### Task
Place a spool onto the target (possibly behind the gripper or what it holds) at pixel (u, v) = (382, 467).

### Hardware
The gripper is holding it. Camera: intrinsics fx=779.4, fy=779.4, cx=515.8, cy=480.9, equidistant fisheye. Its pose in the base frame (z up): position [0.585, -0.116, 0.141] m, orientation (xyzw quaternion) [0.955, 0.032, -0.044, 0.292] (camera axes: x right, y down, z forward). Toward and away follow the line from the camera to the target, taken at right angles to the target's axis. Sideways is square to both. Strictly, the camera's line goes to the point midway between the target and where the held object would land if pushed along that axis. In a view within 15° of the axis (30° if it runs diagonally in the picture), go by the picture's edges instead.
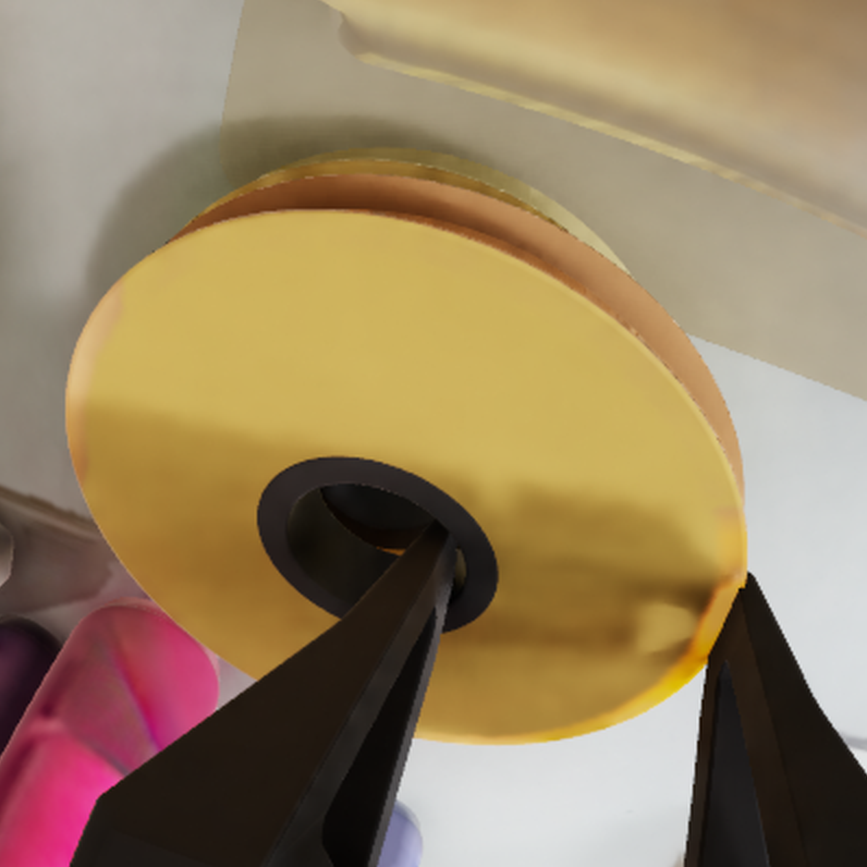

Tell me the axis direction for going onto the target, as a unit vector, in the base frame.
[0.00, 0.00, -1.00]
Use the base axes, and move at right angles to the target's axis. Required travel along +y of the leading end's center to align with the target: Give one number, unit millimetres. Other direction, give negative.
-3
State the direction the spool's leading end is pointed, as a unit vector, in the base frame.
[0.07, 0.13, -0.99]
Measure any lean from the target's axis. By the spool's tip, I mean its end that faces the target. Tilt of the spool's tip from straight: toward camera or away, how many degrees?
Toward, 8°
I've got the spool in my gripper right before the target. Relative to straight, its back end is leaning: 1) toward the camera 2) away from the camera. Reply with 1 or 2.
2
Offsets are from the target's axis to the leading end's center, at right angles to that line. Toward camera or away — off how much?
6 mm toward the camera.
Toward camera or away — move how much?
6 mm away from the camera.
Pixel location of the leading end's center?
x=400, y=496
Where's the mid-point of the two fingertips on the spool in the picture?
x=591, y=564
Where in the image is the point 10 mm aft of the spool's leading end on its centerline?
x=383, y=534
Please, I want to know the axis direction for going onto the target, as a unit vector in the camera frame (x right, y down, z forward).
[0.10, -0.55, 0.83]
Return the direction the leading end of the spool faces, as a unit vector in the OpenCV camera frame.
[0.18, -0.65, 0.74]
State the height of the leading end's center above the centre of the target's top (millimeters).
14
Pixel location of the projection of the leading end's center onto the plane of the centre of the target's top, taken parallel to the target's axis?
x=415, y=455
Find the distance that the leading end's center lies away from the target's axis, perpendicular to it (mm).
8
